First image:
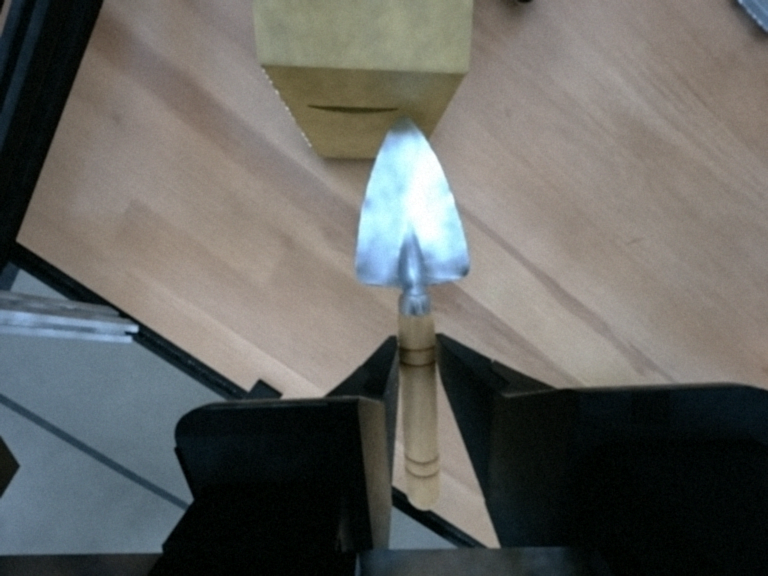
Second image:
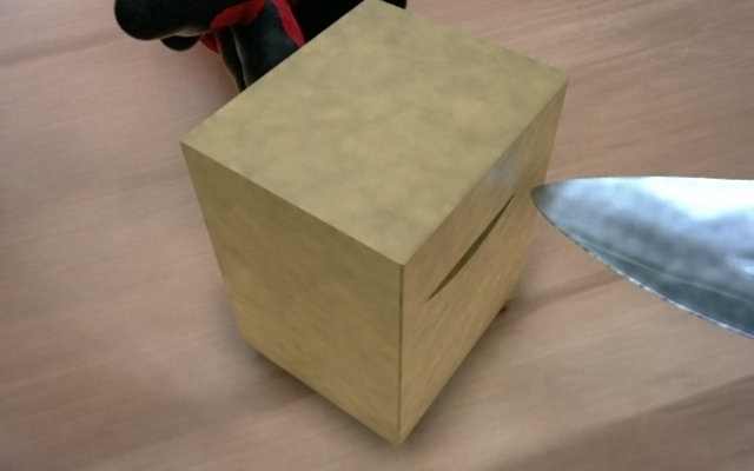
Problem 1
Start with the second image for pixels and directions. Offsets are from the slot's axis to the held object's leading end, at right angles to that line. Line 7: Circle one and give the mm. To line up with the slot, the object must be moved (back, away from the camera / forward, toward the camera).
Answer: Forward, toward the camera, 11 mm
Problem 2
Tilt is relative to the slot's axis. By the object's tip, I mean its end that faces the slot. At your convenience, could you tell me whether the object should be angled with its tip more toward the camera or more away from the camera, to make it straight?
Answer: Toward
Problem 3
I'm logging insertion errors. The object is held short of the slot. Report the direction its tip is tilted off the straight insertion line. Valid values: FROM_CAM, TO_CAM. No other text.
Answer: FROM_CAM
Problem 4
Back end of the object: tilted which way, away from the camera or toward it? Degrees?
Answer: Toward the camera, 4°
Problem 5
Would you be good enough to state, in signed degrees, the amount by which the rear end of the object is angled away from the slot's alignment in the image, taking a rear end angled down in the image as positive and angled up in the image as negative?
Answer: -7°
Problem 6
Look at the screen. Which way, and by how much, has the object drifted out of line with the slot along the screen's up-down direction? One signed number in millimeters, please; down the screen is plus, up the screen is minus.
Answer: -19 mm
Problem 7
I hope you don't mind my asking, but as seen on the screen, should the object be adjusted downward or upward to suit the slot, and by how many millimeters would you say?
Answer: Downward, 19 mm
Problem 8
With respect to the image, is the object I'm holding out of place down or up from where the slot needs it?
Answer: up
